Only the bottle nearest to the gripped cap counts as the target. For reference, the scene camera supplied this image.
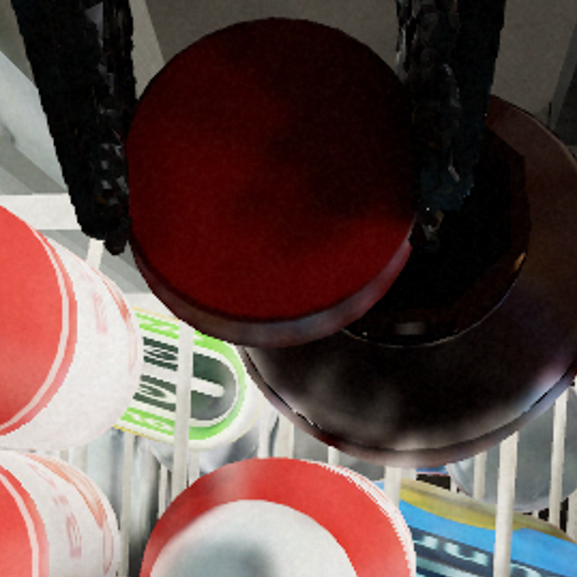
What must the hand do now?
Swing the gripped cap's upper end 5° left, pivoting on its bottom. Shift the gripped cap 14 mm right and 1 mm down in the image. Then slide it straight on.

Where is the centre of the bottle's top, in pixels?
[409, 215]

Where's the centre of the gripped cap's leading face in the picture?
[270, 201]

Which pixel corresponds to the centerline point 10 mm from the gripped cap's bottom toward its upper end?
[268, 182]

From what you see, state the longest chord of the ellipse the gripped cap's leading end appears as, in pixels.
303

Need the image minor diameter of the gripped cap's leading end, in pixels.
287

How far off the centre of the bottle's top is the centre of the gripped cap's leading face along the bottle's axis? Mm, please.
Unclear when looking along the axis: about 0 to 7 mm. A side view would help.

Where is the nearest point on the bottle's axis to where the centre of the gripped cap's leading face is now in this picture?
[408, 207]

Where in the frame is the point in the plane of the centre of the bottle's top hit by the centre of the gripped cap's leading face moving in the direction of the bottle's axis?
[274, 210]

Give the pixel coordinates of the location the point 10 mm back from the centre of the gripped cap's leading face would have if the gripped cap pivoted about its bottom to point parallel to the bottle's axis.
[259, 181]
